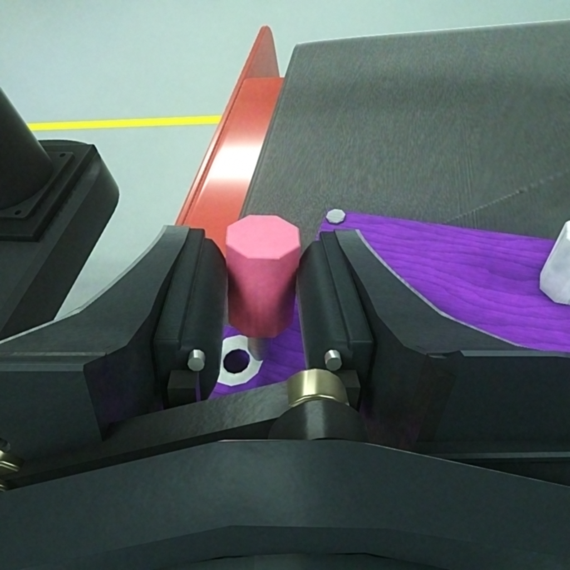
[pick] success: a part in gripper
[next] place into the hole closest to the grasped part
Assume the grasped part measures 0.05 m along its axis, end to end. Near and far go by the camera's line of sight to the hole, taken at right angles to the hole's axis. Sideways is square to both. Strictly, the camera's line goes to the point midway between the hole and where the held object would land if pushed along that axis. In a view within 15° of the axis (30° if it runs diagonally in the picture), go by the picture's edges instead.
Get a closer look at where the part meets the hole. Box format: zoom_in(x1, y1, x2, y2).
zoom_in(190, 280, 330, 420)
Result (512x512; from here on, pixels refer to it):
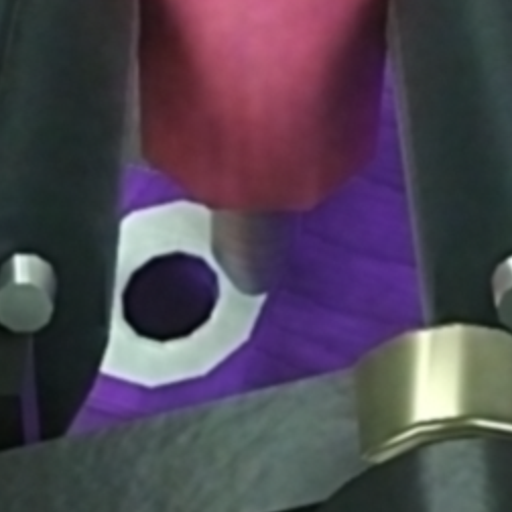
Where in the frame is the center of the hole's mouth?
[167, 290]
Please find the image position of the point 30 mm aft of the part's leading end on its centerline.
[261, 40]
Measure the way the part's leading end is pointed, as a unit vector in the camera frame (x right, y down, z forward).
[-0.06, 0.74, 0.67]
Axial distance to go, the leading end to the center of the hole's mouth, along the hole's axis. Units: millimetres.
5 mm
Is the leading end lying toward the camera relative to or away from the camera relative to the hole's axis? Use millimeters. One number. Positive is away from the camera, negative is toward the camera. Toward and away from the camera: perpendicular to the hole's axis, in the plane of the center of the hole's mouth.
-6
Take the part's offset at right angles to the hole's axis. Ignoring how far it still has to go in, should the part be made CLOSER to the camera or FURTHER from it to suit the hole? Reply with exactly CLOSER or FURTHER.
FURTHER
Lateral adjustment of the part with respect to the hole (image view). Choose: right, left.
Left
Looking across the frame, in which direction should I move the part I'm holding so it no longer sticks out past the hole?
To the left.
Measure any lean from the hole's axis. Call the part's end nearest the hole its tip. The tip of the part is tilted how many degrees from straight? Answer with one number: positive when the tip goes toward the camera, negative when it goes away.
+5°
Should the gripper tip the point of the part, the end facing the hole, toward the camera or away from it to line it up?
Away from it
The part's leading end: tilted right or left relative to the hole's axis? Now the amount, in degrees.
left, 16 degrees
